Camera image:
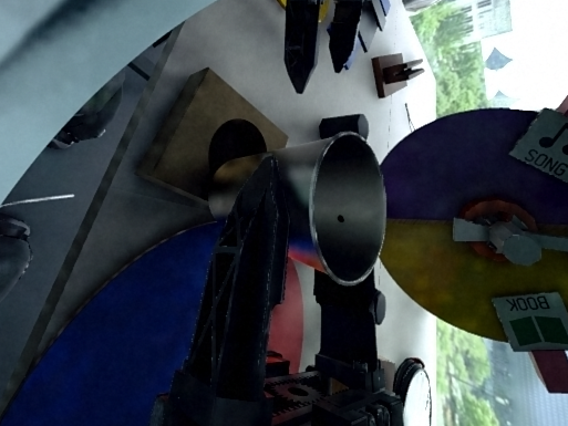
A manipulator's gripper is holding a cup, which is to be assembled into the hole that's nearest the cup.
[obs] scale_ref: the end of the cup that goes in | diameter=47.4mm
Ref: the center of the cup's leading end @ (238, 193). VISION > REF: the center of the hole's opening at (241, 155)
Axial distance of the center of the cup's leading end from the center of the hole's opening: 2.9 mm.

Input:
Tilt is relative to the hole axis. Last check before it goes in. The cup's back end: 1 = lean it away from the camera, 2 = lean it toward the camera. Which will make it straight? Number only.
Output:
1
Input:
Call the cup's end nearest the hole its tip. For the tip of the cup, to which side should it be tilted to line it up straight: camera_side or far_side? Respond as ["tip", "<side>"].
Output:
["tip", "camera_side"]
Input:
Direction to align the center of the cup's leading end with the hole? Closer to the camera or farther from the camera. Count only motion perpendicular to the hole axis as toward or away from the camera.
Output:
farther
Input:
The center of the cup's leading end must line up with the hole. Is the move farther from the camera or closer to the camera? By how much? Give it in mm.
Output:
farther, 2.5 mm
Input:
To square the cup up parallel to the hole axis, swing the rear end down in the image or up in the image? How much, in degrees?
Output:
down, 2°
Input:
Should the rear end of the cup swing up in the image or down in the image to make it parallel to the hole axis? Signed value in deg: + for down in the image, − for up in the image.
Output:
2
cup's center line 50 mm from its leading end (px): (297, 198)
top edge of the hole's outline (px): (243, 119)
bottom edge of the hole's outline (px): (238, 194)
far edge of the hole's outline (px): (267, 159)
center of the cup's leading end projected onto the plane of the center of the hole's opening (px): (235, 192)
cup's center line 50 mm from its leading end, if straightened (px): (300, 201)
